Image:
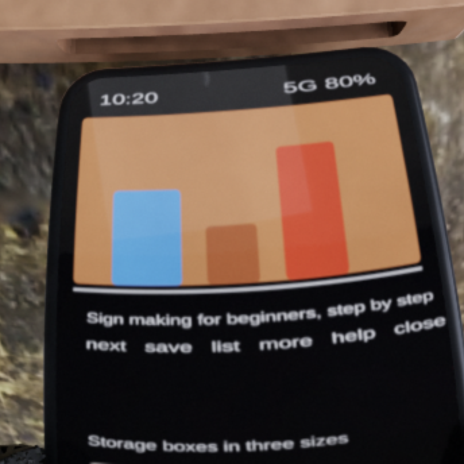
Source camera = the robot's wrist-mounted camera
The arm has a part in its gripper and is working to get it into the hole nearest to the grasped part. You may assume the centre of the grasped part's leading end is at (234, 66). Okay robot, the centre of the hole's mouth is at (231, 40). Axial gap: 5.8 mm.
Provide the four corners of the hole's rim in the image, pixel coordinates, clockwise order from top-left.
(52, 38), (409, 19), (397, 36), (66, 54)
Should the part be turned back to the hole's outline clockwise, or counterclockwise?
clockwise
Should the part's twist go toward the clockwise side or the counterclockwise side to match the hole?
clockwise
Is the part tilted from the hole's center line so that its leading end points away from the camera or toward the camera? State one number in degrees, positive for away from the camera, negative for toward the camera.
10.7
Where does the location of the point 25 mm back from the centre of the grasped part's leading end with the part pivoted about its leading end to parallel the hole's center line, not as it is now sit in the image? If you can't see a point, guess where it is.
(240, 172)
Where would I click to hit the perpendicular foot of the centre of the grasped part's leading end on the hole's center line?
(232, 64)
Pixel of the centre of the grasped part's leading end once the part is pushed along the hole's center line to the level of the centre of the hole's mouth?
(232, 42)
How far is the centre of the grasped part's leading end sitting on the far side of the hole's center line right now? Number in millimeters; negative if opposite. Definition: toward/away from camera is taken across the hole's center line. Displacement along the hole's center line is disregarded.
1.6
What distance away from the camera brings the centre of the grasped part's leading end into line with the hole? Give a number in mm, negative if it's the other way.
-1.6
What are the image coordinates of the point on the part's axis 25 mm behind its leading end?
(239, 168)
